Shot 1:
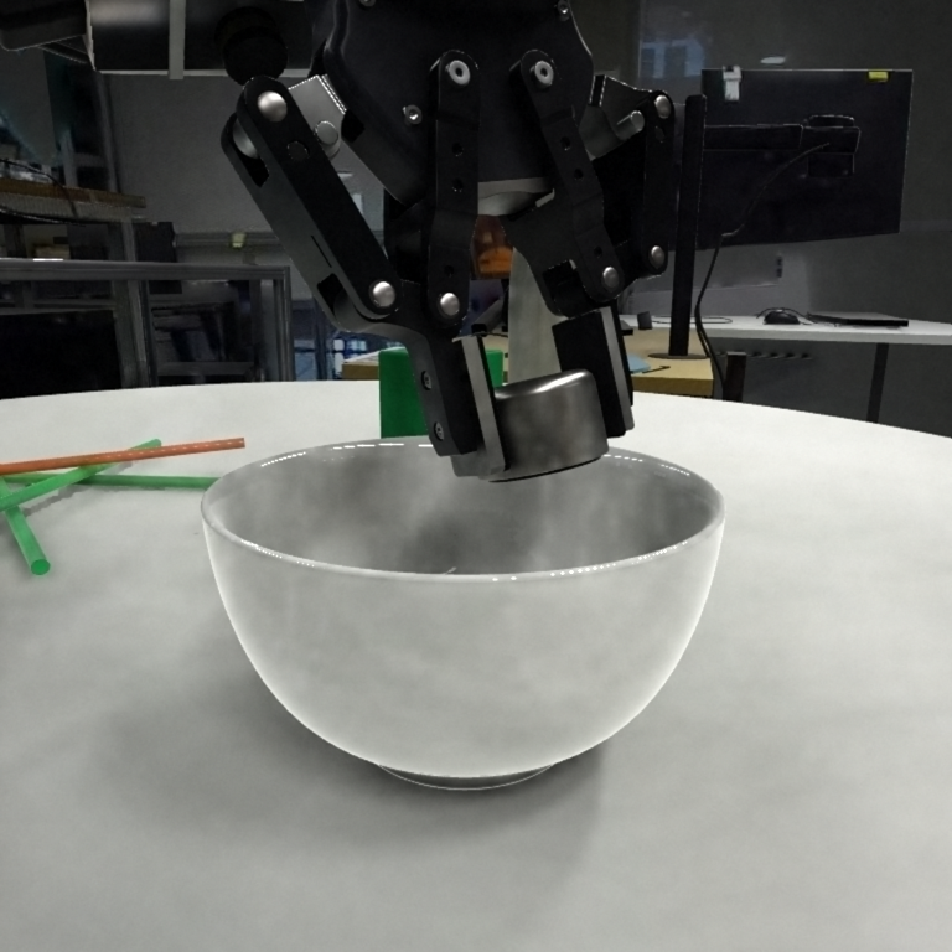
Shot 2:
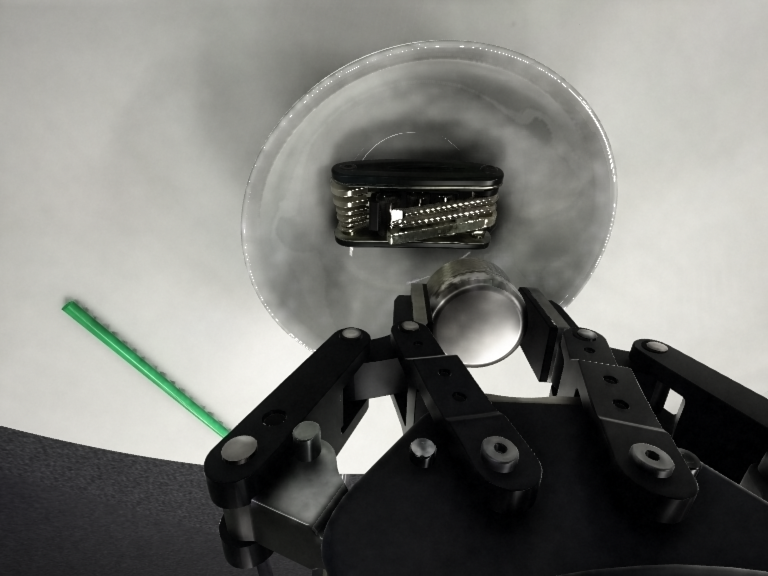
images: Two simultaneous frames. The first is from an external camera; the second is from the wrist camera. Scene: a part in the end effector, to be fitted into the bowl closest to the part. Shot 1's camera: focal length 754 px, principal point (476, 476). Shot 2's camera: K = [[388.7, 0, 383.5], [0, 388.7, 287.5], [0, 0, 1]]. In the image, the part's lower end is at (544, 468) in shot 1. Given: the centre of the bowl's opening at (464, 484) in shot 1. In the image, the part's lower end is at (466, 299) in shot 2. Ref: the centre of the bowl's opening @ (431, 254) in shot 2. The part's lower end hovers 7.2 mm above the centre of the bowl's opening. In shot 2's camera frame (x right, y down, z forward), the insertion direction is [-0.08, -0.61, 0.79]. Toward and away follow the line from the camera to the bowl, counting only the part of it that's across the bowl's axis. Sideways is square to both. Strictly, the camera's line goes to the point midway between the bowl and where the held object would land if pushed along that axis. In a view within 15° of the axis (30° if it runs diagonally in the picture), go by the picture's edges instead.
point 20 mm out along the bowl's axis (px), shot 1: (464, 420)
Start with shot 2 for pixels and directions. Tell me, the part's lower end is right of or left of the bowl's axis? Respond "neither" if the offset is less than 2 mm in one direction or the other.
right
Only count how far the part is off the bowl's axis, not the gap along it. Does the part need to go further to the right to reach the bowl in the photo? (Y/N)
N
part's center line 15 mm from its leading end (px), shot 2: (472, 314)
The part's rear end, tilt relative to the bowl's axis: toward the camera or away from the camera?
toward
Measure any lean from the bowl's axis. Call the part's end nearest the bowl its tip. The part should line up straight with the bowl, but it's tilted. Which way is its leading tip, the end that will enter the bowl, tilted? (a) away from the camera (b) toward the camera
a
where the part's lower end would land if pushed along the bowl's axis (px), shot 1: (543, 492)
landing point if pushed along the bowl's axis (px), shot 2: (462, 289)
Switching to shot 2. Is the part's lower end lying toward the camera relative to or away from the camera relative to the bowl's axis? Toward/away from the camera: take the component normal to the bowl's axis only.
away
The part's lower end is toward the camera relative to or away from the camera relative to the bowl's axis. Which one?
away
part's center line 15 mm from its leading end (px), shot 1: (533, 418)
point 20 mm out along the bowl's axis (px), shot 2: (440, 283)
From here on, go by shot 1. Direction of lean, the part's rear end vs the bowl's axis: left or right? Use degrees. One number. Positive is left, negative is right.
13
